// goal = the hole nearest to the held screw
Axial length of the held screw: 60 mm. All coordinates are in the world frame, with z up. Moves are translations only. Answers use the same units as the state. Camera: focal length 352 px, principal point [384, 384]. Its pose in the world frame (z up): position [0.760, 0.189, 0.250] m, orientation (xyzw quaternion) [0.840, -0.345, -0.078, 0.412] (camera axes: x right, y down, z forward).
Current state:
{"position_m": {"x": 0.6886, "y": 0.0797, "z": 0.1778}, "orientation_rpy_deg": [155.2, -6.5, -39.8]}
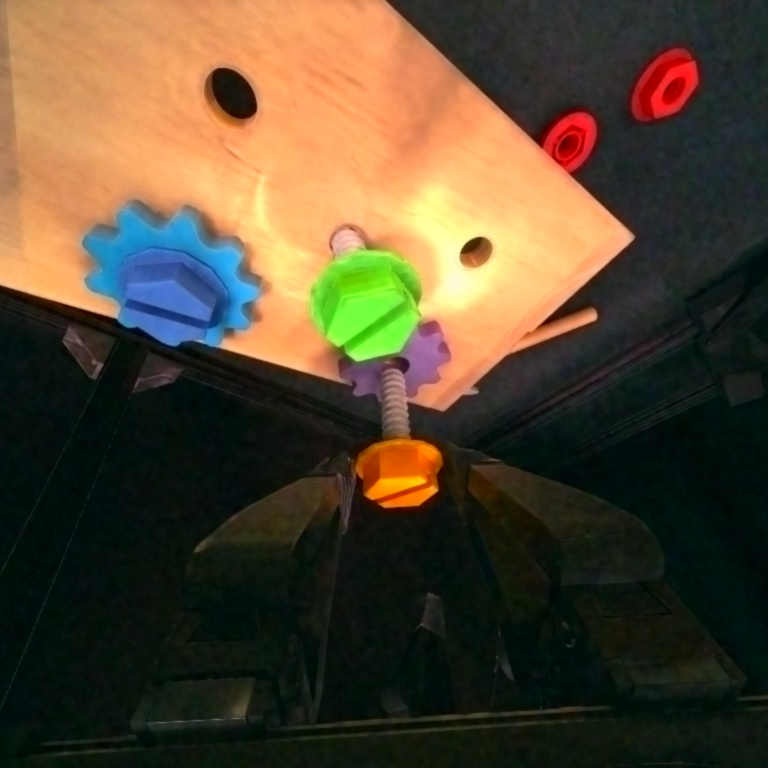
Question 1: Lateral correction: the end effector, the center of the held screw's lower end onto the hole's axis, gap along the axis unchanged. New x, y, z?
{"x": 0.6927, "y": 0.0806, "z": 0.1778}
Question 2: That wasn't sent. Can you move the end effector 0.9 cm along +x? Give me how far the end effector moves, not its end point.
{"x": 0.0090, "y": 0.0000, "z": 0.0000}
